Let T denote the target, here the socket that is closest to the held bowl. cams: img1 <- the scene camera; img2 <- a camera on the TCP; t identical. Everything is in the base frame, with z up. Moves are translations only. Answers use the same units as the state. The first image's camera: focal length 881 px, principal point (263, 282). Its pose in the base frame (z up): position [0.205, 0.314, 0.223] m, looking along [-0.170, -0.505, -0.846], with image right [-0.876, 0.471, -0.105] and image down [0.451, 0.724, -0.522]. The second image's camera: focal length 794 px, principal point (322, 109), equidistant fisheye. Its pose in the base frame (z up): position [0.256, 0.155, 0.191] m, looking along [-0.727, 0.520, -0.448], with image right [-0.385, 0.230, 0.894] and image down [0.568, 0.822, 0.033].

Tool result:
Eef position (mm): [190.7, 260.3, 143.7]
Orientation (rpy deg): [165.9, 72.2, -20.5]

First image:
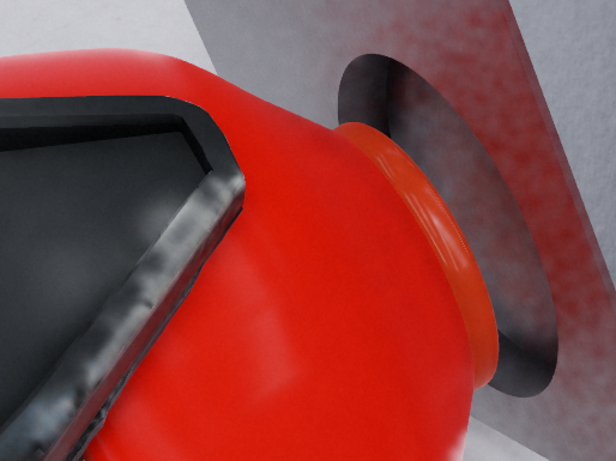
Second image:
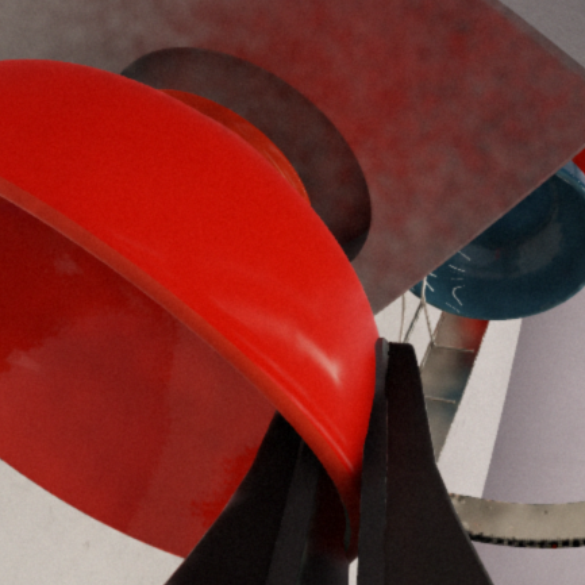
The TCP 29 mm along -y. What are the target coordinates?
[190.7, 231.3, 143.7]
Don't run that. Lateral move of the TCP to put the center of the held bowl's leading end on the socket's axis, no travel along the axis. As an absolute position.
[190.7, 260.5, 147.7]
